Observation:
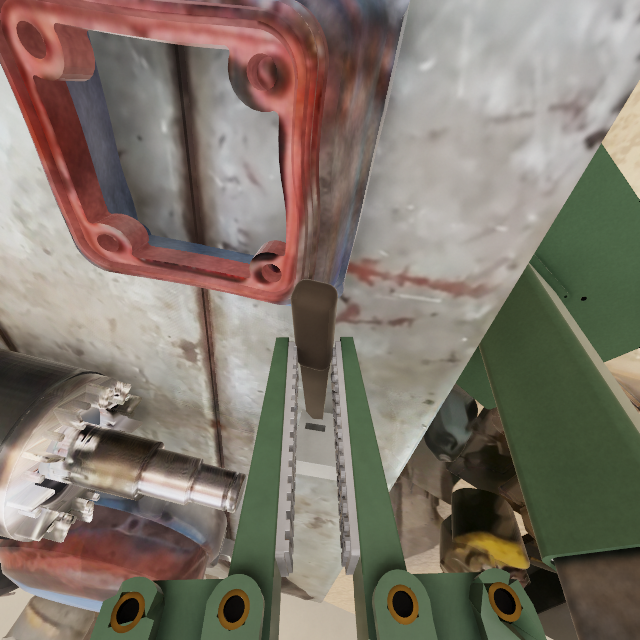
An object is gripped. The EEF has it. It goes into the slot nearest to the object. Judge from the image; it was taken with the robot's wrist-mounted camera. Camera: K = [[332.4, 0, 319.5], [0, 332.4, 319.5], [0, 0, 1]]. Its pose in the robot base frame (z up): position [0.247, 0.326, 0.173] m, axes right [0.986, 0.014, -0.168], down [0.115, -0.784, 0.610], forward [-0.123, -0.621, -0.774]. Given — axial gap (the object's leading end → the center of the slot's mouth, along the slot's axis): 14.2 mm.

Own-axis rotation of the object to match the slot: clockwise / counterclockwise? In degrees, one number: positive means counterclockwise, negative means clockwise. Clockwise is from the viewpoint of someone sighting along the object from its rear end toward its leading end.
+6
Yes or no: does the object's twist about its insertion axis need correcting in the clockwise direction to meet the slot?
No
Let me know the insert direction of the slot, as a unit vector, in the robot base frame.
[0.00, -0.97, -0.23]
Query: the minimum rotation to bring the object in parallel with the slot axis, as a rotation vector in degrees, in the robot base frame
[-4, -1, 3]
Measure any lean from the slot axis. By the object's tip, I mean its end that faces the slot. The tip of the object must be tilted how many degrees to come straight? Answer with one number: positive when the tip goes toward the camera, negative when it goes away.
+5°
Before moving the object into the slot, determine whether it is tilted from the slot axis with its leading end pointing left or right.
Left
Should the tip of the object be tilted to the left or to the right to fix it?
The tip should be tilted to the right.
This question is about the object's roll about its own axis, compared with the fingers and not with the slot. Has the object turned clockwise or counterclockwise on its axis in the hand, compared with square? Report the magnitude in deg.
Clockwise, 17°
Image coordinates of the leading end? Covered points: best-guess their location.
[314, 417]
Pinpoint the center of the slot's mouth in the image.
[315, 427]
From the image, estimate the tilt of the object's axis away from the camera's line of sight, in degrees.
18°
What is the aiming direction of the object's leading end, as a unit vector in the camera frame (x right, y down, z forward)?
[-0.01, 0.56, 0.83]
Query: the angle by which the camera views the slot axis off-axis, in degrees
21°
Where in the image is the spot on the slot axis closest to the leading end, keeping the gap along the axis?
[314, 418]
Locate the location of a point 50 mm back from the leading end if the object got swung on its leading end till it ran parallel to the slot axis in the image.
[310, 377]
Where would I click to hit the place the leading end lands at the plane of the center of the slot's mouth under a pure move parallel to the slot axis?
[315, 426]
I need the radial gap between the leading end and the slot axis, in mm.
0 mm
